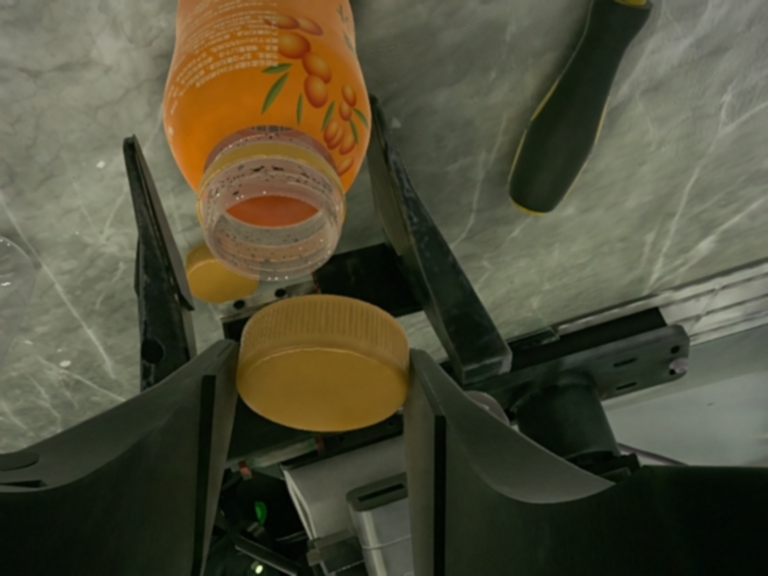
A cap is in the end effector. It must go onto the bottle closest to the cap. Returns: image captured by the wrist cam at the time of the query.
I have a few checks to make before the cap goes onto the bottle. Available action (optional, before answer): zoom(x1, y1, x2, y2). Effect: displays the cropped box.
zoom(150, 150, 490, 490)
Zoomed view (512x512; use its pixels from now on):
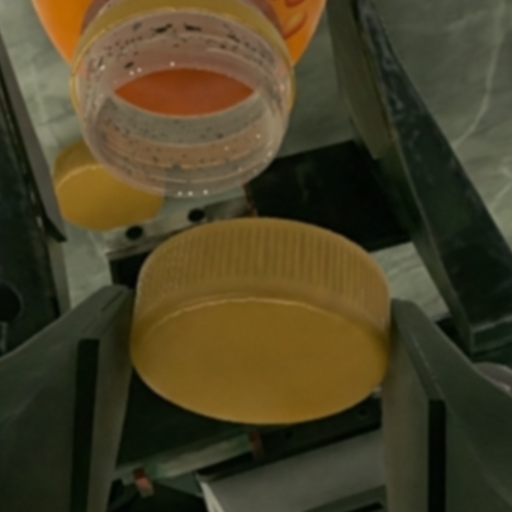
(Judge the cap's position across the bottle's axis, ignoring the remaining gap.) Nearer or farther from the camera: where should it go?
nearer
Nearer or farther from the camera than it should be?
farther
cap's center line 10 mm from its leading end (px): [261, 350]
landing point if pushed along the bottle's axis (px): [252, 154]
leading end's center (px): [265, 297]
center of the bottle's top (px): [186, 135]
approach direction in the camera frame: [-0.14, -0.77, 0.62]
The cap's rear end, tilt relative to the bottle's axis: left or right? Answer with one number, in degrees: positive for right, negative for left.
-8
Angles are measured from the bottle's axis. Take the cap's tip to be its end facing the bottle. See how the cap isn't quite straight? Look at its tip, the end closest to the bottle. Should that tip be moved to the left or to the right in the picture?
Left
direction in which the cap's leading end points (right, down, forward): [0.00, -0.76, 0.65]
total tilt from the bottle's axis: 8°
